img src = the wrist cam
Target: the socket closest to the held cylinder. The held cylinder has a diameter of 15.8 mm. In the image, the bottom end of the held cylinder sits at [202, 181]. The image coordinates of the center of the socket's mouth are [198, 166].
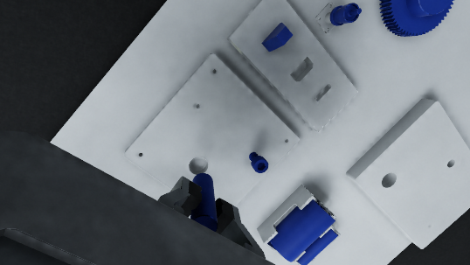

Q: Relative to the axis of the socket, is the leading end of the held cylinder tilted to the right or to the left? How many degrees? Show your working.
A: Leading end at [202, 181]
30 mm back along its center line: [203, 206]
If it were straight, that would be at [208, 205]
The difference has a component of 5.4 px to the left
At about 1.56 px/mm, that's 5.4 / 1.56 = 3.5 mm
Its back end leans asin(3.5 / 30) = 7° that way, so its leading end points to the right
Answer: 7° right
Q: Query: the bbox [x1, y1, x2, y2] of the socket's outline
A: [188, 157, 208, 174]
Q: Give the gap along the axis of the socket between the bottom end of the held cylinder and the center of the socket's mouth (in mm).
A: 25.5
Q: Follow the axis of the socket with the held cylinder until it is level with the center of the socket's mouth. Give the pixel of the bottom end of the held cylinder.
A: [198, 167]
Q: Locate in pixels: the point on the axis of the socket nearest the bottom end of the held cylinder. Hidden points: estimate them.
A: [202, 180]
